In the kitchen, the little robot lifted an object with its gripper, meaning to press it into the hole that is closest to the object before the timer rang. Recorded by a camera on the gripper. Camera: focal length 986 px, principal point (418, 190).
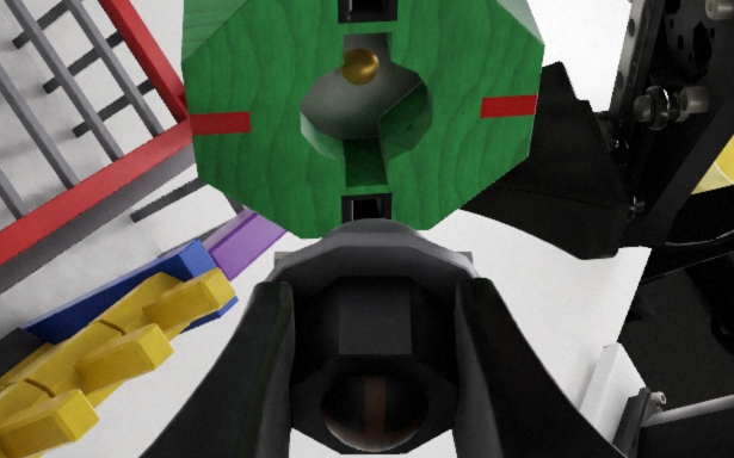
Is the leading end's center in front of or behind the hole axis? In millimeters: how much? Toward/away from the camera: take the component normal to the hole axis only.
12.4 mm behind
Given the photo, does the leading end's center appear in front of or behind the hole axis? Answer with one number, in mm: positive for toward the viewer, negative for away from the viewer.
-12.4
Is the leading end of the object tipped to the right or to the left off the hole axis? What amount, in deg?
6° right
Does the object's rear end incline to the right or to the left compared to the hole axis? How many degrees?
6° left
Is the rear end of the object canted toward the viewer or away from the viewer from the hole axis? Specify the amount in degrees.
2° toward
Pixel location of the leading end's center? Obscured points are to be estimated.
(373, 260)
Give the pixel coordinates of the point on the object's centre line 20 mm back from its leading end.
(374, 347)
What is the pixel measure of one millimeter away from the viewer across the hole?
4.1
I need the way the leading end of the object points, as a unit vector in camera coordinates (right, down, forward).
[-0.04, -0.67, 0.74]
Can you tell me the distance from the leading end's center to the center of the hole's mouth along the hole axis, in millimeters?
25.8
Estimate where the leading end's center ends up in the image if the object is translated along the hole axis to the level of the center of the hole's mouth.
(359, 164)
